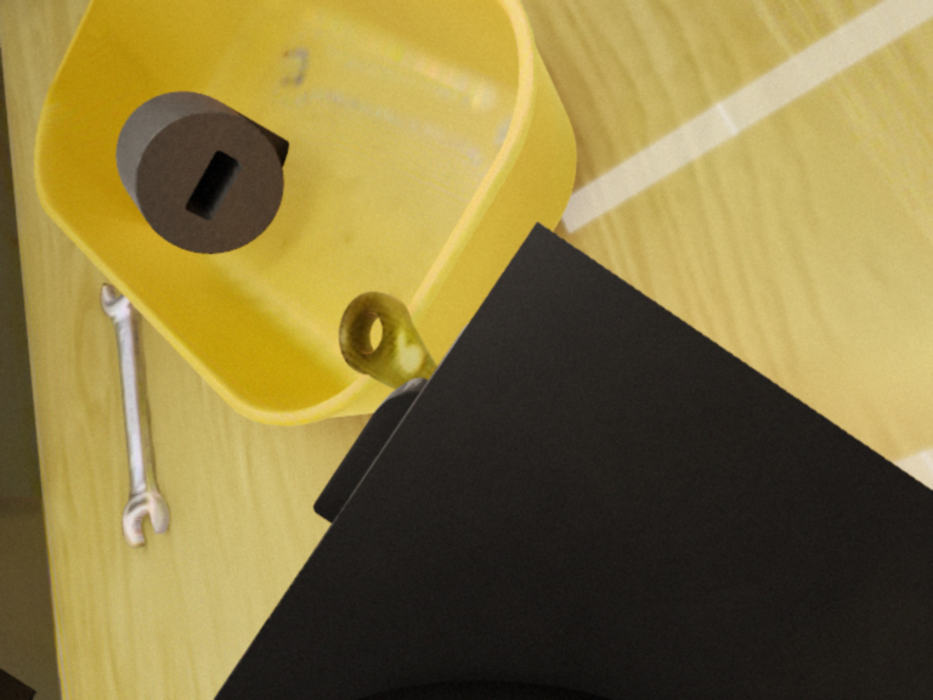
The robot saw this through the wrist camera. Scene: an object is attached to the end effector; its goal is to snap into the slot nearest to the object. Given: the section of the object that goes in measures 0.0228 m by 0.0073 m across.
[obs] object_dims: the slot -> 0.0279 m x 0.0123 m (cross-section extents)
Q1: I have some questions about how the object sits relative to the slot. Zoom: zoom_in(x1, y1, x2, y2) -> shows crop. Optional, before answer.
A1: zoom_in(180, 100, 530, 450)
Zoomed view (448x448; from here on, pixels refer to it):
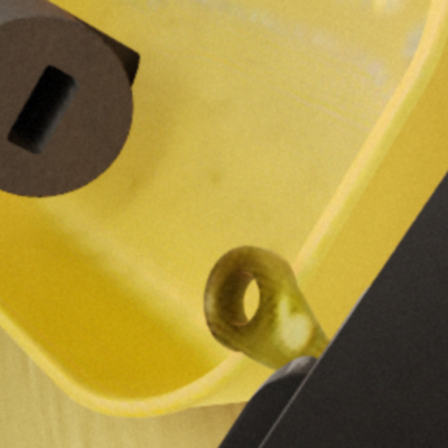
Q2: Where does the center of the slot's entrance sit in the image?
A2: [44, 111]
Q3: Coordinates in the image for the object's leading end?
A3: [221, 270]
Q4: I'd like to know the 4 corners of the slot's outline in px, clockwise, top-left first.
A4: [48, 63], [82, 82], [40, 156], [4, 139]
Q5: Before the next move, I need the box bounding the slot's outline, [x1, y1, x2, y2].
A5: [4, 63, 82, 156]
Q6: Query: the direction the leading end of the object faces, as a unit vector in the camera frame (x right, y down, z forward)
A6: [-0.64, -0.57, 0.52]
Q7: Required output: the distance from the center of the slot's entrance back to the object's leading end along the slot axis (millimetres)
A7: 123.1 mm
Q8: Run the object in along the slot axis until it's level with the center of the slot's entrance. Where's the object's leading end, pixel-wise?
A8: [52, 104]
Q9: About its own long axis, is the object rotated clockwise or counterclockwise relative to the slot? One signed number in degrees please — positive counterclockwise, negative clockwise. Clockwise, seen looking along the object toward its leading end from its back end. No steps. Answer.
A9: 9
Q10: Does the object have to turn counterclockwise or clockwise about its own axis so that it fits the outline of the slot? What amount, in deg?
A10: clockwise, 9 degrees
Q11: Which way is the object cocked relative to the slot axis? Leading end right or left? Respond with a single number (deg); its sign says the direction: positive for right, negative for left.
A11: -7
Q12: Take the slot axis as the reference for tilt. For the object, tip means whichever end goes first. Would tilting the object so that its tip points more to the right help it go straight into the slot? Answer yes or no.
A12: yes
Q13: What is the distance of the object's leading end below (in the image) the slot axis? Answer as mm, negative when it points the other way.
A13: -1.5
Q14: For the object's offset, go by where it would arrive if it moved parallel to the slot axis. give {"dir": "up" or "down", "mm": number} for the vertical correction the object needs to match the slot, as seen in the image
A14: {"dir": "down", "mm": 1.5}
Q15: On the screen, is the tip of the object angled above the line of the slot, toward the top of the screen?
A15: Yes
